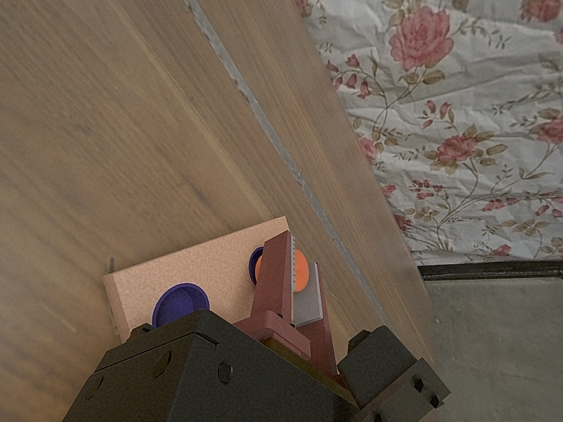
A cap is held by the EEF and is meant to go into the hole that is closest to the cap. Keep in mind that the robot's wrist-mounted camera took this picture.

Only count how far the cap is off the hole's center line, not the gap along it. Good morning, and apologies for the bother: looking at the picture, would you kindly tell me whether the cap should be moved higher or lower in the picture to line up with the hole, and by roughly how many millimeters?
Higher, by 4.0 mm
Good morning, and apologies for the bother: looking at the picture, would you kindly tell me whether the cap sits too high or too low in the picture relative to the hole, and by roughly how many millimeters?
Too low, by 4.0 mm
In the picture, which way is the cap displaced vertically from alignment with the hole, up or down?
Down
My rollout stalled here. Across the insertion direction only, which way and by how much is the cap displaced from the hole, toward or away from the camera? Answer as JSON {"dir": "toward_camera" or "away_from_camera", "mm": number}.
{"dir": "toward_camera", "mm": 6.7}
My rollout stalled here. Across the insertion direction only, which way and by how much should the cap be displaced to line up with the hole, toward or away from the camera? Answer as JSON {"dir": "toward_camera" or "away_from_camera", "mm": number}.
{"dir": "away_from_camera", "mm": 6.7}
